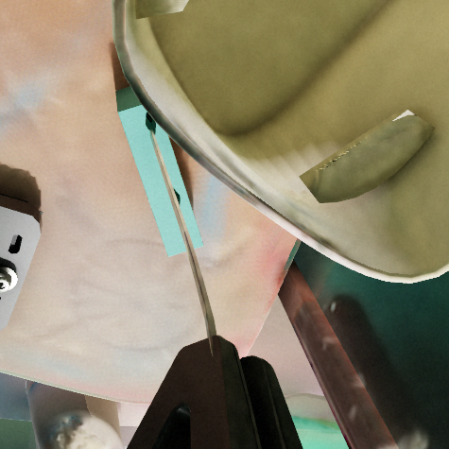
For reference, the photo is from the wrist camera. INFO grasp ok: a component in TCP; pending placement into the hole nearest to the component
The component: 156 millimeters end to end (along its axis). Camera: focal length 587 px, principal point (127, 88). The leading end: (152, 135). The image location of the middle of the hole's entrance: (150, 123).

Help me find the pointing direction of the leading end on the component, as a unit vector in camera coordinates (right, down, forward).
[-0.06, -0.26, 0.96]
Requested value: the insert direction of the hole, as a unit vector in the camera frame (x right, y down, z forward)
[-0.05, -0.29, 0.96]
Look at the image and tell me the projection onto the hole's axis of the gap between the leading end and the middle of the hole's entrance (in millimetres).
1.0 mm
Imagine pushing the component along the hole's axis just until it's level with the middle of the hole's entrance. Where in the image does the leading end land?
(152, 134)
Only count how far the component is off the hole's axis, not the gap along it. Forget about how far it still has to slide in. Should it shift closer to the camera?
Yes
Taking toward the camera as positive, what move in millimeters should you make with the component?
4.9 mm
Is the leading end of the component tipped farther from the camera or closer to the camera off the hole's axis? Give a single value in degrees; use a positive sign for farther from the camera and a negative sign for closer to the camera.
1.2
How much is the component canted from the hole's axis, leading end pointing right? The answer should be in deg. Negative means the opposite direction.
-0.8
